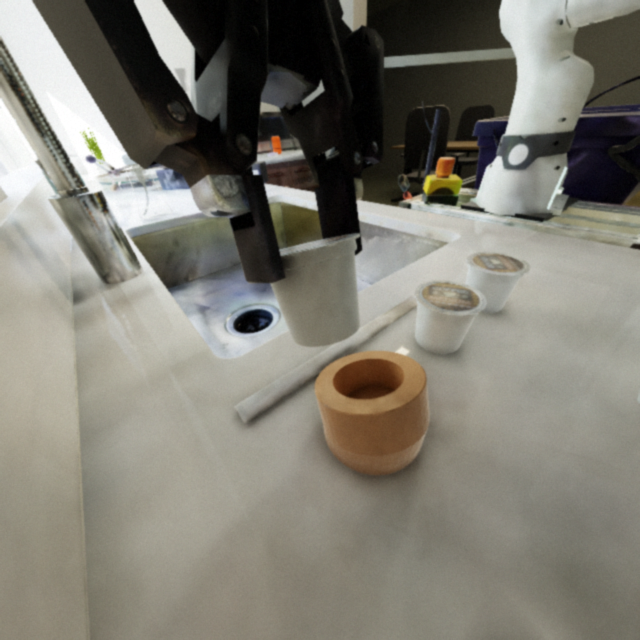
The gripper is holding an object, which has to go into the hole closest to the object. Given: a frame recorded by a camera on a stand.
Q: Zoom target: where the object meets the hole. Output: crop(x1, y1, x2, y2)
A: crop(140, 160, 430, 450)
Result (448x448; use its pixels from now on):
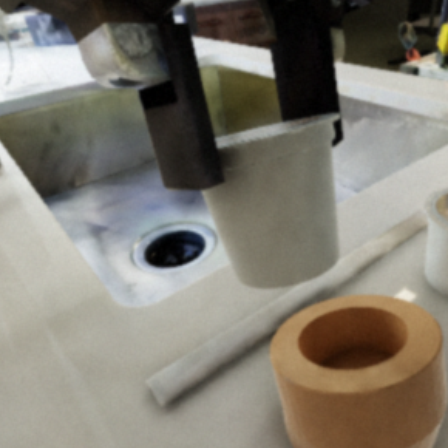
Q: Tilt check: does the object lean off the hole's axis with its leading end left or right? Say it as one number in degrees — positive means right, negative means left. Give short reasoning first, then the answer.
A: Leading end at [287, 264]
30 mm back along its center line: [267, 179]
If it were straight, that would be at [268, 179]
The difference has a component of 0.8 px left
At about 3.13 px/mm, that's 0.8 / 3.13 = 0.3 mm
Its tail end leans asin(0.3 / 30) = 1° that way, so its leading end points right
So: 1
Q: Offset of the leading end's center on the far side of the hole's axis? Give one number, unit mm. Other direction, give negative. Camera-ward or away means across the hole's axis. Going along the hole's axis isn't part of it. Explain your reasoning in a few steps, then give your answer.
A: Leading end at [287, 264], hole at [351, 334]
Gap along the axis ≈ 34.4 mm
Pushed straight in, it lands at [306, 348]
Its miss has a component of 5.9 px to the near side
Scale that way ≈ 1.52 px/mm
Offset = 5.9 / 1.52 = 3.9 mm
So: -3.9
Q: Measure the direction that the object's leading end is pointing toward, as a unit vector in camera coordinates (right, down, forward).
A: [0.22, 0.92, 0.34]
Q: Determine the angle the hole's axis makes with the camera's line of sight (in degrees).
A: 57
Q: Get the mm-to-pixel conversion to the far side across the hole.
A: 1.5
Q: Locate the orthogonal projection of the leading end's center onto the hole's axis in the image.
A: [336, 250]
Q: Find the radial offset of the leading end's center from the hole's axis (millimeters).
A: 18.0
